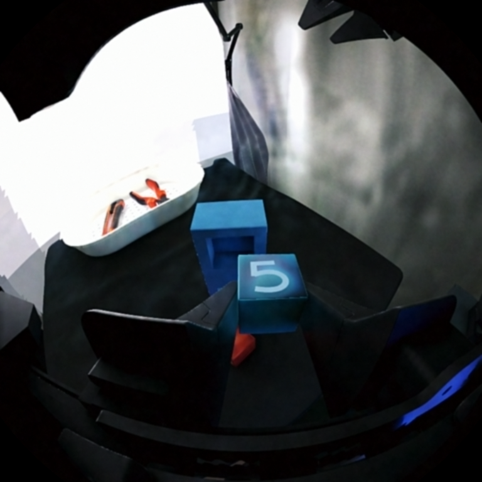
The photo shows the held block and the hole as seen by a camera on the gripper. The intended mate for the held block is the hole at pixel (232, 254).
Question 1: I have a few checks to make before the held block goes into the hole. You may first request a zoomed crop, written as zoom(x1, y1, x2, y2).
zoom(200, 160, 370, 330)
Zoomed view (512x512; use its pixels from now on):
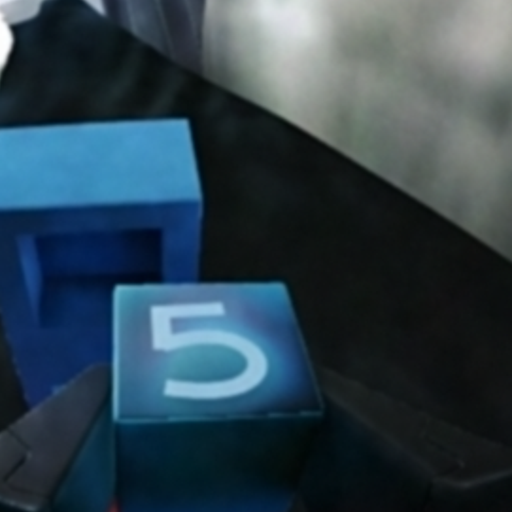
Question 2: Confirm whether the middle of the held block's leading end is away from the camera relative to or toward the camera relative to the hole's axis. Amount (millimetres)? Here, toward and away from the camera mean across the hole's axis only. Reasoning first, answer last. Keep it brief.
Leading end at [195, 343], hole at [96, 282]
Gap along the axis ≈ 26.7 mm
Pushed straight in, it lands at [183, 245]
Its miss has a component of 32.9 px toward the camera
Scale that way ≈ 3.13 px/mm
Offset = 32.9 / 3.13 = 10.5 mm
So: toward, 10.5 mm
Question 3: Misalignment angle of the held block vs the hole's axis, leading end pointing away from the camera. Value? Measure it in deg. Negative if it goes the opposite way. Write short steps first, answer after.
If it were straight, the held block would be seen about 53° from end-on
It's seen about 45° from end-on
Its rear end leans 53 - 45 = 8° toward the camera, so its leading end points away from the camera
So: +8
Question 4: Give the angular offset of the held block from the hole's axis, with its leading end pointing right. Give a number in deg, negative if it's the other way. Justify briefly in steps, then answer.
Leading end at [195, 343]
20 mm back along its center line: [206, 427]
If it were straight, that would be at [205, 437]
The difference has a component of 0.2 px left
At about 5.96 px/mm, that's 0.2 / 5.96 = 0.0 mm
Its rear end leans asin(0.0 / 20) = 0° that way
So: 0
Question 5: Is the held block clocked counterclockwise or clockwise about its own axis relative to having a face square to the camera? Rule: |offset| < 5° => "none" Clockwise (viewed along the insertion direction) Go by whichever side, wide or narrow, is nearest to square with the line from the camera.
clockwise
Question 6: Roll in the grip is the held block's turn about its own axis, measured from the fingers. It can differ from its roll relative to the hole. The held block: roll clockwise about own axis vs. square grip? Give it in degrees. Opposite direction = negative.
+1
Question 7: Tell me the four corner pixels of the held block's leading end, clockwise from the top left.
[114, 283], [284, 280], [261, 392], [116, 396]
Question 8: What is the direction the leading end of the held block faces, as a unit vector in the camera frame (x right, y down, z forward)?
[-0.01, -0.58, 0.82]
